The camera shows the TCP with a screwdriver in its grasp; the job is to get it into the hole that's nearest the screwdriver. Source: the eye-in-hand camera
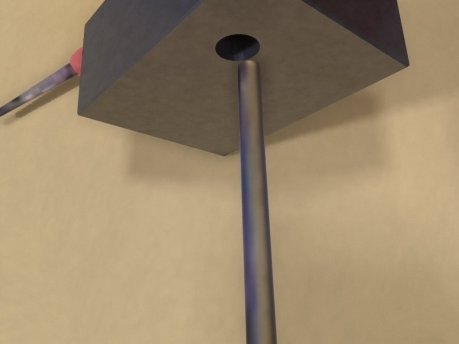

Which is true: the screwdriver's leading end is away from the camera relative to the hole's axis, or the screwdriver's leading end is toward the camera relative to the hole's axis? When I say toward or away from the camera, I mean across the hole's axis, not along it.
toward
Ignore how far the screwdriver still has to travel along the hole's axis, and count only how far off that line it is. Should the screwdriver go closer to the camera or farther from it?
Farther
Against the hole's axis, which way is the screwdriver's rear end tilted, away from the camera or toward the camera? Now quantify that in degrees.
0°
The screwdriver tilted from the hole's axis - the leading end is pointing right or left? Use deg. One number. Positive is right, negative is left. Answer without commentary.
1
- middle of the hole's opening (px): (237, 48)
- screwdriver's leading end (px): (248, 66)
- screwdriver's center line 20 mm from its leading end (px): (253, 172)
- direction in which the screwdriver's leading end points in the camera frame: [-0.03, -0.94, 0.34]
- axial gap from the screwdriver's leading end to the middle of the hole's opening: 7 mm
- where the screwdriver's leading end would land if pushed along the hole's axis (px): (246, 33)
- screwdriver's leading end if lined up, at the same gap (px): (239, 80)
